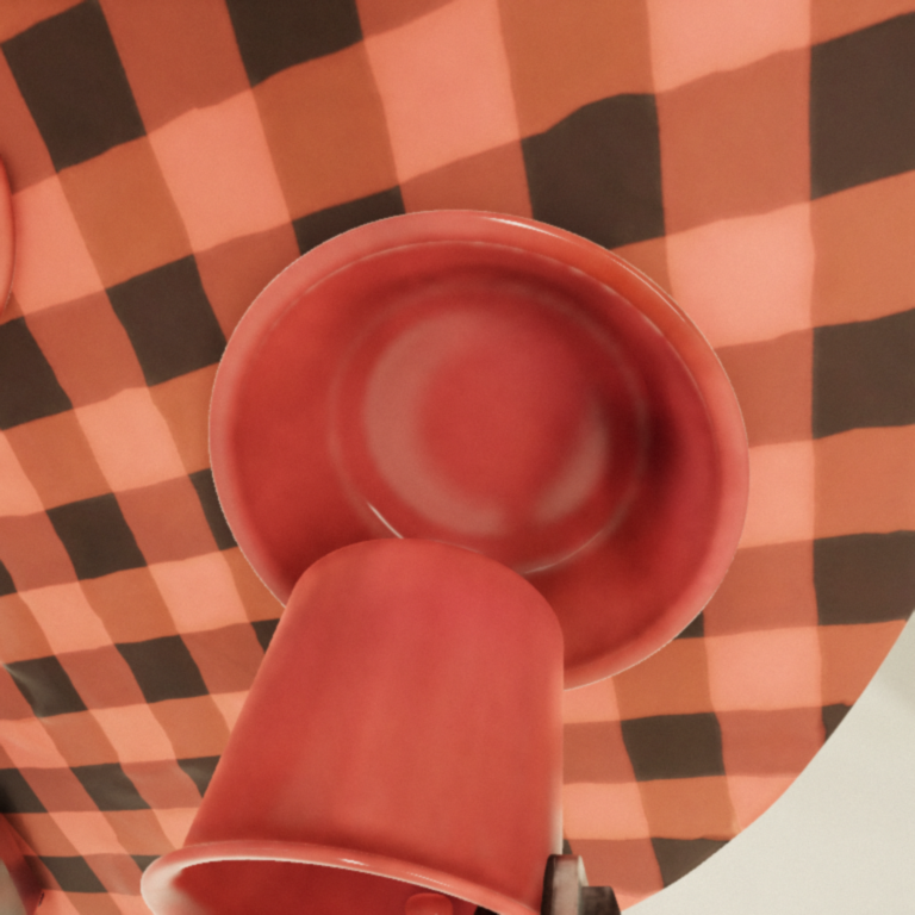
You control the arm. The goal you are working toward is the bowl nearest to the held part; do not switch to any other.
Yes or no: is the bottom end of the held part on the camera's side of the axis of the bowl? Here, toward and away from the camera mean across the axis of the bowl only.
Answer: No
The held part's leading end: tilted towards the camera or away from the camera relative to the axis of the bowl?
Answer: Towards
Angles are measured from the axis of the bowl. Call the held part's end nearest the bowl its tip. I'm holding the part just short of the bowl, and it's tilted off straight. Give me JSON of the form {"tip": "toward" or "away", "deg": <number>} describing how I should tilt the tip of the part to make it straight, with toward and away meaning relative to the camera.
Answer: {"tip": "away", "deg": 12}
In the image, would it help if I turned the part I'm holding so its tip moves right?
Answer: Yes
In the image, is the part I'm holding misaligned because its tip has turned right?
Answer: No
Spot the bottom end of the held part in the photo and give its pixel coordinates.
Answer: [426, 626]
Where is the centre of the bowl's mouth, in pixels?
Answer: [460, 497]
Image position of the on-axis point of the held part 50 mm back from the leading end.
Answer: [390, 798]
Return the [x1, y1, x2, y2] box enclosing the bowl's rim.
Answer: [222, 234, 730, 688]
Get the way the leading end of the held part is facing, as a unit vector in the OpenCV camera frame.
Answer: [0.14, -0.64, 0.76]
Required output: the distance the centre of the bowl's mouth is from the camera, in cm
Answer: 20.5 cm
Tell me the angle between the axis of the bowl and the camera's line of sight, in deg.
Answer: 32°
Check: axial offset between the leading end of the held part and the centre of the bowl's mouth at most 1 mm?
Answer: No
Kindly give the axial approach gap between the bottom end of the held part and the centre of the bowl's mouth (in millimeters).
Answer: 21.9 mm
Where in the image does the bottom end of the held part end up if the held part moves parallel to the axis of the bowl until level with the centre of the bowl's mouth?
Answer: [441, 581]
